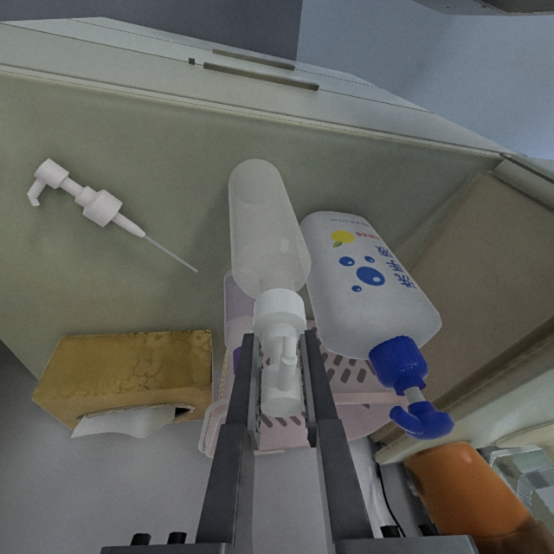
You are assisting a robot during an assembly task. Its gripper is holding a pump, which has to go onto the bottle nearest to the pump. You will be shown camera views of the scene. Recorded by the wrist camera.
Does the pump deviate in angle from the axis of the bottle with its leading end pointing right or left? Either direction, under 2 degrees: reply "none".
Right
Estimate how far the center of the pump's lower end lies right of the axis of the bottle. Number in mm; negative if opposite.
-0.3
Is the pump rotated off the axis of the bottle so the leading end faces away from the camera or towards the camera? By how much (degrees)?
Away, 9 degrees
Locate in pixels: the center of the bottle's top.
(275, 285)
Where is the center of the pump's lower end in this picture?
(278, 306)
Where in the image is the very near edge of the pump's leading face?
(275, 287)
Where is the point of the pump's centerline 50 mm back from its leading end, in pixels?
(283, 404)
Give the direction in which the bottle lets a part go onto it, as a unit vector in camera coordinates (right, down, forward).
[-0.15, -0.70, 0.70]
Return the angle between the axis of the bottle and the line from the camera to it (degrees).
47 degrees
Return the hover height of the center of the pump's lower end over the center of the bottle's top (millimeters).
14.1 mm
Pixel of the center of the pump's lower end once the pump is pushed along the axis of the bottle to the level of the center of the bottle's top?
(274, 286)
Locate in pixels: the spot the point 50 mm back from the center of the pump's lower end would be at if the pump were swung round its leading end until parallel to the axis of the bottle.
(299, 410)
